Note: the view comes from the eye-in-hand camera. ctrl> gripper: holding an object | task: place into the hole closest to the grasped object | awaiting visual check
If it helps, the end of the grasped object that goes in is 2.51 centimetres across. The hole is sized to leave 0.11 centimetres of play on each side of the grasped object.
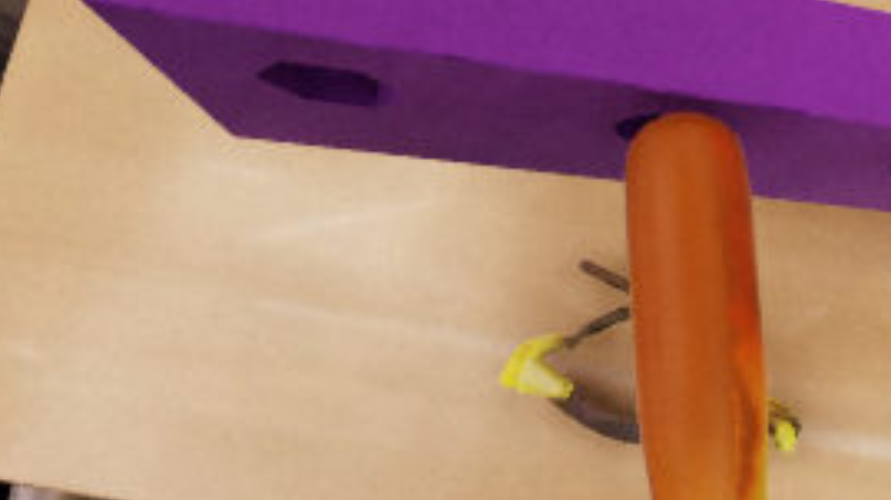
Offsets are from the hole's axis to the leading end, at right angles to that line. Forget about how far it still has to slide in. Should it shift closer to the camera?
No

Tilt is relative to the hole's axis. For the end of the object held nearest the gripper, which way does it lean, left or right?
right

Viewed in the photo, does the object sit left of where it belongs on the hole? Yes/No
No
